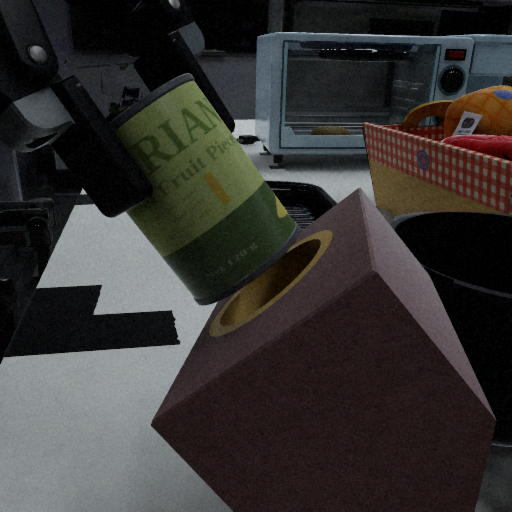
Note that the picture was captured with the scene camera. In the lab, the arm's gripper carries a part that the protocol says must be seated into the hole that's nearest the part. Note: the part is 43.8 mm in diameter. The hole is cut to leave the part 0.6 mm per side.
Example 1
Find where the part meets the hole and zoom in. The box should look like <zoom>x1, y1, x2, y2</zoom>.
<zoom>50, 80, 360, 390</zoom>
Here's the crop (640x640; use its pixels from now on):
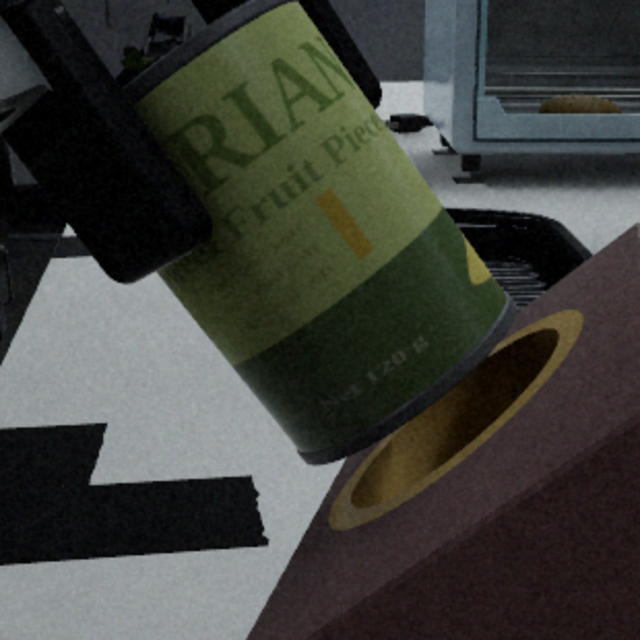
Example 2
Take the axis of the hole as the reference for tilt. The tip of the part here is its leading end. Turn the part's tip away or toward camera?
toward
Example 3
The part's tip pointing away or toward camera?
away
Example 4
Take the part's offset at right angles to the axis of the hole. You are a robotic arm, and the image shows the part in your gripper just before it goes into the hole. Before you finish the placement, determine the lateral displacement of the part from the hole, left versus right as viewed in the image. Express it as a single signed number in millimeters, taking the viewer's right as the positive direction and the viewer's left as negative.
-2 mm
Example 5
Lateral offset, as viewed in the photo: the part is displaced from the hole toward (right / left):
Left
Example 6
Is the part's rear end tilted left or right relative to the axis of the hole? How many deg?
Right, 3 degrees
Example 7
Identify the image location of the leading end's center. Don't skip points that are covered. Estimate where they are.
(409, 380)
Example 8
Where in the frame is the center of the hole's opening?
(452, 415)
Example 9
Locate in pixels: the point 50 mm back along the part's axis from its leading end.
(221, 132)
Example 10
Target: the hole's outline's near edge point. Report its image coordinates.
(474, 439)
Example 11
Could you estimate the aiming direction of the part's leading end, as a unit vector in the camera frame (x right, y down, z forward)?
[0.58, 0.78, 0.22]
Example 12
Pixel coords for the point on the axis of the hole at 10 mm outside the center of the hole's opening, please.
(414, 370)
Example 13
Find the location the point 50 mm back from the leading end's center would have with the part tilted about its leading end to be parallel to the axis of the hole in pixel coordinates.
(208, 145)
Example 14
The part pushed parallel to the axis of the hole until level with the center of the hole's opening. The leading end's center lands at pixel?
(444, 422)
